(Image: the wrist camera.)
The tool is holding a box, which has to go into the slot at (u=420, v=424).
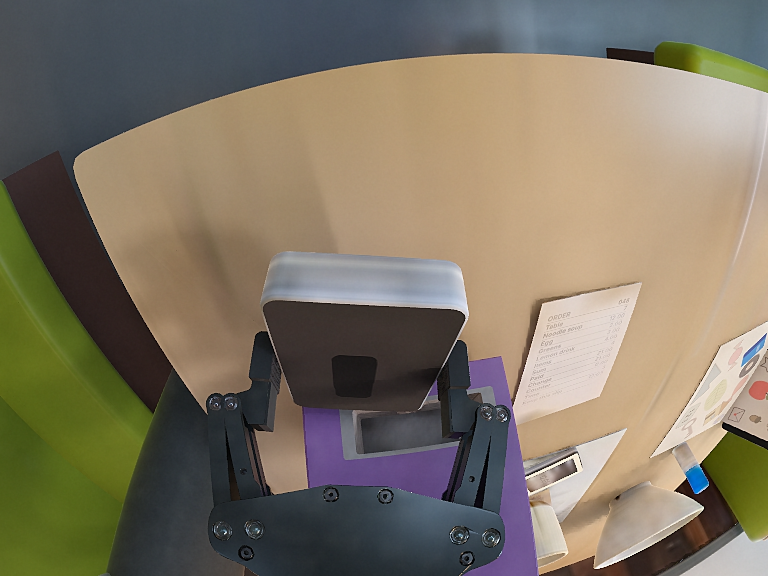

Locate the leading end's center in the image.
(357, 393)
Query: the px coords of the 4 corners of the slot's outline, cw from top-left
(352, 410), (480, 391), (489, 435), (356, 454)
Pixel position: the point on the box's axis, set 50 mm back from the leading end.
(361, 344)
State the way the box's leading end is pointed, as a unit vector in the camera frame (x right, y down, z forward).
[-0.09, 0.61, 0.79]
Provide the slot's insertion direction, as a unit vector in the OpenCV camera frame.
[0.05, 0.46, 0.89]
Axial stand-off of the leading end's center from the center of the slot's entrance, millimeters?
Hard to tell when looking along the axis: roughly 0 to 18 mm. A look from the side would help.
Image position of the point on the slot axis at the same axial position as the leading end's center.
(420, 422)
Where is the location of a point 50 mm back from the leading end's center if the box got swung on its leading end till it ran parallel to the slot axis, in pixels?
(340, 366)
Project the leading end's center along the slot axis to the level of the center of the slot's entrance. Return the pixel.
(358, 396)
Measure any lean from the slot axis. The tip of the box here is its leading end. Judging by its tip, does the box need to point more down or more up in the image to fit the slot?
up
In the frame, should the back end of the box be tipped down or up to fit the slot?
down
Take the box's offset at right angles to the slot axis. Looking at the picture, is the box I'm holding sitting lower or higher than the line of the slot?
higher
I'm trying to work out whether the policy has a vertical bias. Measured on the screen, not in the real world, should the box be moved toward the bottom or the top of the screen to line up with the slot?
Bottom
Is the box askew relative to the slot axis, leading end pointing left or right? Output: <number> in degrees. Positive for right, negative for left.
-8
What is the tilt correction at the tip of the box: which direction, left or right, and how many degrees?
Right, 8°
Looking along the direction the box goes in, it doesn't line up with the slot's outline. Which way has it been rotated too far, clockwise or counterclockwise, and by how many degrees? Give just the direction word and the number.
clockwise 7
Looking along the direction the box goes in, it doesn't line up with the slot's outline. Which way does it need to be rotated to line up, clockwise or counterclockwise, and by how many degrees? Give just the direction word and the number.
counterclockwise 7
